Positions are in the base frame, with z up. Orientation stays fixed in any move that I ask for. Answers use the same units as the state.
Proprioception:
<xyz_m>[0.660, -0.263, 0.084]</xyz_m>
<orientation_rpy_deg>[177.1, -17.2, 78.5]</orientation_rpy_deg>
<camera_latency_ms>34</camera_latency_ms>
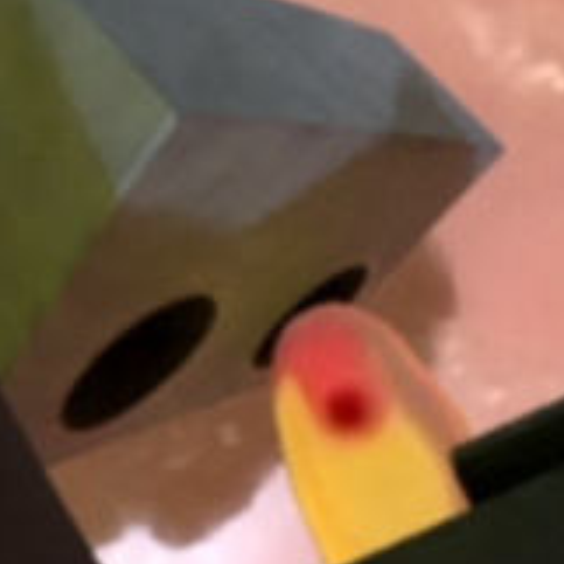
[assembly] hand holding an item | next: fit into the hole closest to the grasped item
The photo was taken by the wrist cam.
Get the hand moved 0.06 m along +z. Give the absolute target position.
[0.660, -0.263, 0.144]
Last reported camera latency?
34 ms
